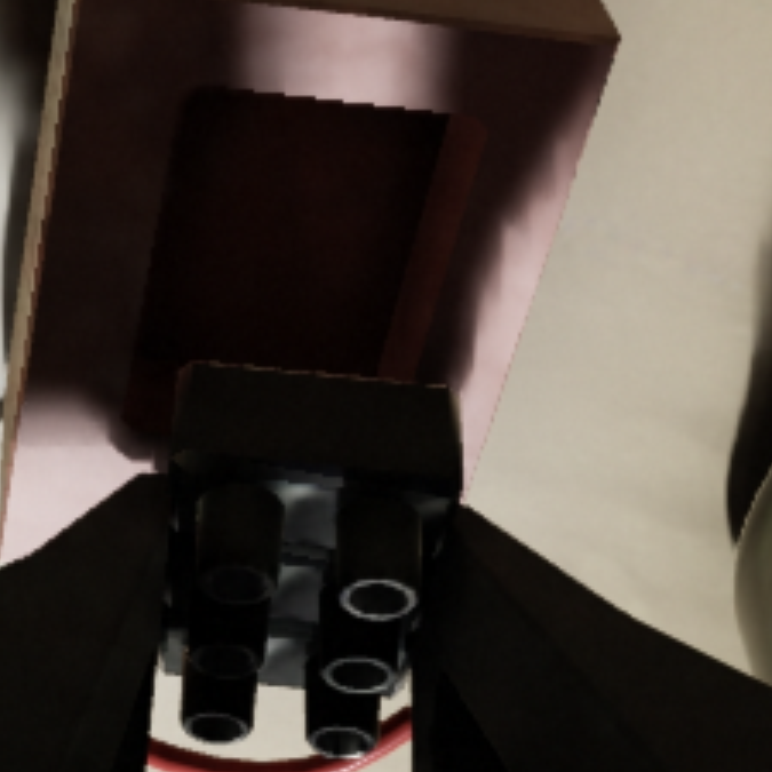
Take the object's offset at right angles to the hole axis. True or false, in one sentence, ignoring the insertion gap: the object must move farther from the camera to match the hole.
False, it must not move farther from the camera.
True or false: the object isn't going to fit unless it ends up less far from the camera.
True
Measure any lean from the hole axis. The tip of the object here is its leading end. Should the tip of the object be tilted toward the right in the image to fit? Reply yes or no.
no
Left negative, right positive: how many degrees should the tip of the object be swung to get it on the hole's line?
-9°
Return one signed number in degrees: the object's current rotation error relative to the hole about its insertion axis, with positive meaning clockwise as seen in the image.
-6
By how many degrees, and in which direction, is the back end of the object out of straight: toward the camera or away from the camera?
11°, away from the camera
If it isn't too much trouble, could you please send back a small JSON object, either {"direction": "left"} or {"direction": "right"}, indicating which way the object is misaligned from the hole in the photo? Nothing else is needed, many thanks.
{"direction": "left"}
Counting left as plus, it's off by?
2 mm
